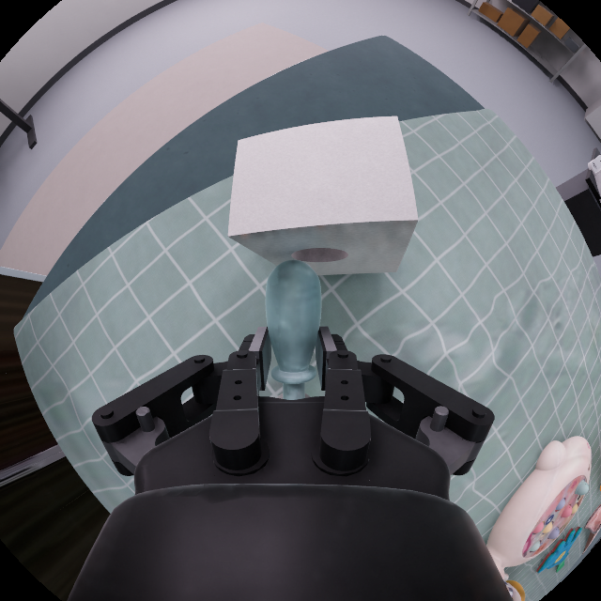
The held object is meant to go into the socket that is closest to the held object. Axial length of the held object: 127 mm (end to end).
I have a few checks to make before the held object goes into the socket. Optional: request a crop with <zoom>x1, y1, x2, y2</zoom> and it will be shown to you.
<zoom>180, 200, 410, 430</zoom>
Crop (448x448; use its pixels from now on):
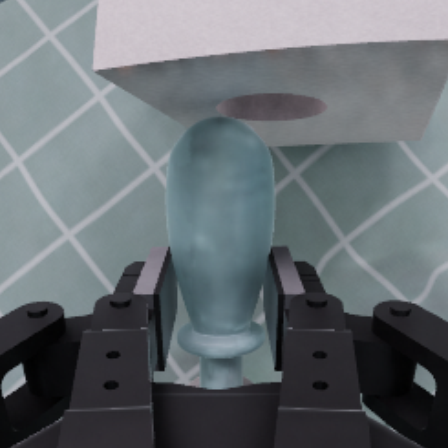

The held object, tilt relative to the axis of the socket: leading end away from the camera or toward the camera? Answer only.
toward

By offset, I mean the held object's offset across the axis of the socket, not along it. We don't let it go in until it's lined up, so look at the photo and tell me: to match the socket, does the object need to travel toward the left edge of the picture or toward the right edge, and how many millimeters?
Toward the right edge, 15 mm
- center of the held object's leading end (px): x=220, y=116
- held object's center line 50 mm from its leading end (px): x=220, y=286
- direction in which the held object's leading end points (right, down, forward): [0.00, -1.00, -0.06]
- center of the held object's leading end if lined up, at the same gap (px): x=272, y=116
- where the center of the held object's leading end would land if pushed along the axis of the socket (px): x=220, y=108
